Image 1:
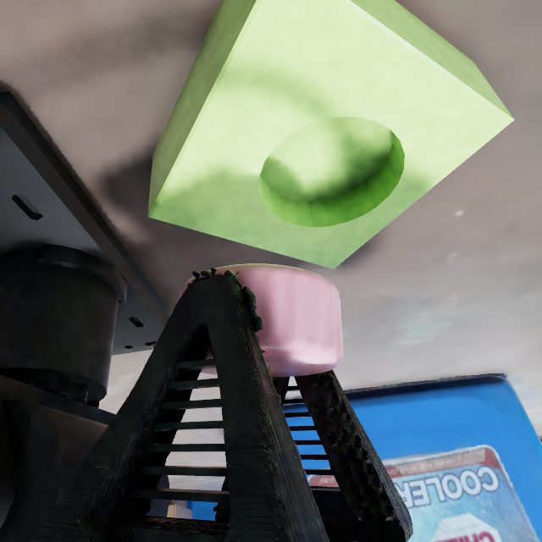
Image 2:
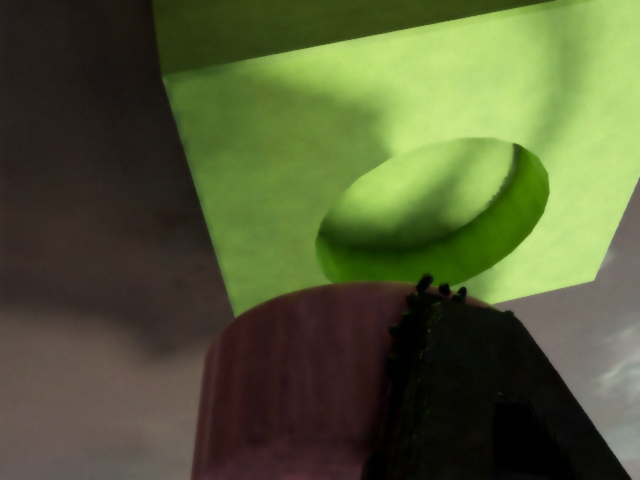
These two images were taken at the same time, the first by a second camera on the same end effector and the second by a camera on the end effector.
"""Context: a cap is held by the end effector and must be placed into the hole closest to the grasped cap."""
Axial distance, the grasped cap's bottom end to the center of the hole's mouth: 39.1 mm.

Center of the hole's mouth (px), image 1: (331, 180)
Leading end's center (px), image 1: (260, 291)
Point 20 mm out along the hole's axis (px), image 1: (341, 220)
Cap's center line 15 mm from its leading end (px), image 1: (259, 334)
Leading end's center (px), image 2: (366, 361)
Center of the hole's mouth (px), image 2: (433, 228)
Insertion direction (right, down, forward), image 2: [-0.22, -0.76, 0.61]
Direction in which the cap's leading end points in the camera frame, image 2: [0.00, -0.80, 0.60]
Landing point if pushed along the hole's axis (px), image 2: (316, 192)
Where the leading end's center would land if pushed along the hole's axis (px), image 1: (251, 207)

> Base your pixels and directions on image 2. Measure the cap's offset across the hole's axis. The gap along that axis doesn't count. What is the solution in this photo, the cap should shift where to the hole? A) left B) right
B

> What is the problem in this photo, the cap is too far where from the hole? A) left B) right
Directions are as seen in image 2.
A

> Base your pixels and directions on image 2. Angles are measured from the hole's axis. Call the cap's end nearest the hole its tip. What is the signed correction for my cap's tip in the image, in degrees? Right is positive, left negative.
-12°

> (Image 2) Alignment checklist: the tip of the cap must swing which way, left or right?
left

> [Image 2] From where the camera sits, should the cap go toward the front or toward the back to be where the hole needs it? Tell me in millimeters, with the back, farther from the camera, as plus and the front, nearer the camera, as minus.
+25.4 mm

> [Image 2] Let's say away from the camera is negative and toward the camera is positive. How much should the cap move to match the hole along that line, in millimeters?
-25.4 mm
